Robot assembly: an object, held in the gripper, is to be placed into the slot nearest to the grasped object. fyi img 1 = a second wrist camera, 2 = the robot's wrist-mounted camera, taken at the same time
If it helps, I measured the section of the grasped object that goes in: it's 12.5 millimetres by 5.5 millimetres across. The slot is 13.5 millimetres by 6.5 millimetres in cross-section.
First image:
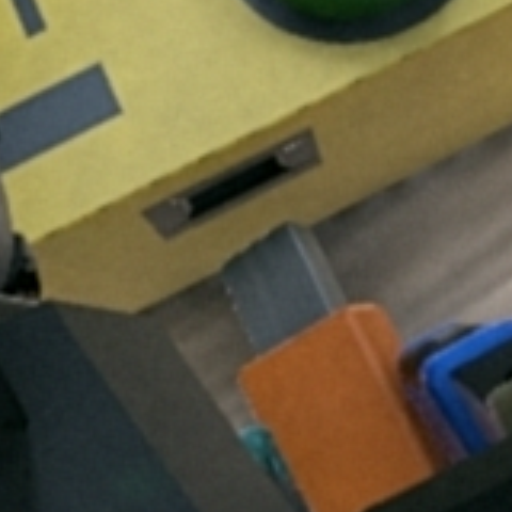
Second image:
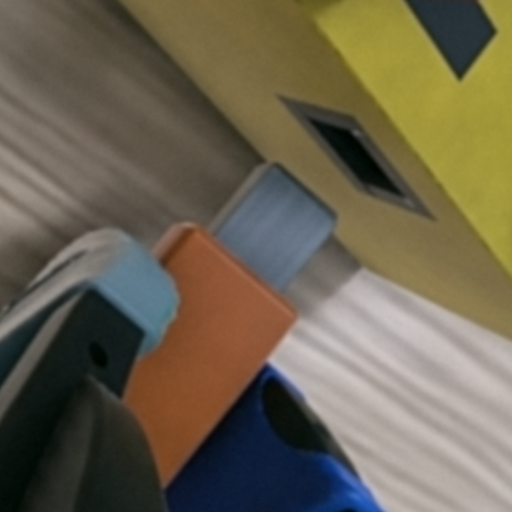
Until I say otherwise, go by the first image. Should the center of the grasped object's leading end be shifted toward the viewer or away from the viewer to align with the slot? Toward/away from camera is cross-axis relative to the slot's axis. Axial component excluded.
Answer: Toward
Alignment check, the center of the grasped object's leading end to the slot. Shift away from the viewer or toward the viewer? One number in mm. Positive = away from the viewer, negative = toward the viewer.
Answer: -4.2
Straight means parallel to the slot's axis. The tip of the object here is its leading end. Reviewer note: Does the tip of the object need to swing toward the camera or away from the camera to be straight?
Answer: The tip needs to swing 2° away from the camera.
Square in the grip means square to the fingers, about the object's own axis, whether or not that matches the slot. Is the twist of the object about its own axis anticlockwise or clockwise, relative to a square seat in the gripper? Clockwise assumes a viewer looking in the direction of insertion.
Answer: Anticlockwise
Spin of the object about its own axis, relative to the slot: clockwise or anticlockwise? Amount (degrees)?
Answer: 27° anticlockwise
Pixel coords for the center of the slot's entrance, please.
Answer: (234, 186)
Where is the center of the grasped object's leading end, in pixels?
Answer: (260, 241)
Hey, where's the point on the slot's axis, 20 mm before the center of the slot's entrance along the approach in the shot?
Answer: (301, 321)
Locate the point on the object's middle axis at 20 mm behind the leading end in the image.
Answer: (325, 377)
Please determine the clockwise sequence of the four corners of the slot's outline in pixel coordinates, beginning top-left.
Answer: (178, 203), (281, 151), (289, 170), (190, 219)
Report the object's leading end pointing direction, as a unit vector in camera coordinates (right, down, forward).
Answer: [-0.42, -0.84, 0.33]
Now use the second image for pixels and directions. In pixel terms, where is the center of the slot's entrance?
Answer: (355, 157)
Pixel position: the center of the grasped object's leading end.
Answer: (303, 187)
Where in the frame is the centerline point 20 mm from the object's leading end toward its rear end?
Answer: (212, 297)
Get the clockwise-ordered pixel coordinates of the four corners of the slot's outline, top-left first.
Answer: (309, 119), (350, 131), (402, 195), (360, 180)
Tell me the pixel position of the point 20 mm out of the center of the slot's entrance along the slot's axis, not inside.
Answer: (267, 272)
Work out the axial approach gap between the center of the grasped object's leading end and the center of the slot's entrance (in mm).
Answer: 7.0
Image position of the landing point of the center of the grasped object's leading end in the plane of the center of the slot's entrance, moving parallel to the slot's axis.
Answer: (332, 148)
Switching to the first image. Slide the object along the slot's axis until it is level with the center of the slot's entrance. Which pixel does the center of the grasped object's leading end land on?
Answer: (238, 196)
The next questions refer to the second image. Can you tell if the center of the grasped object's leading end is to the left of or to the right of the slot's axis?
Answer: Left
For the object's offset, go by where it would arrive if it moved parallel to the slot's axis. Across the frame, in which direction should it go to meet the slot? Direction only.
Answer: right
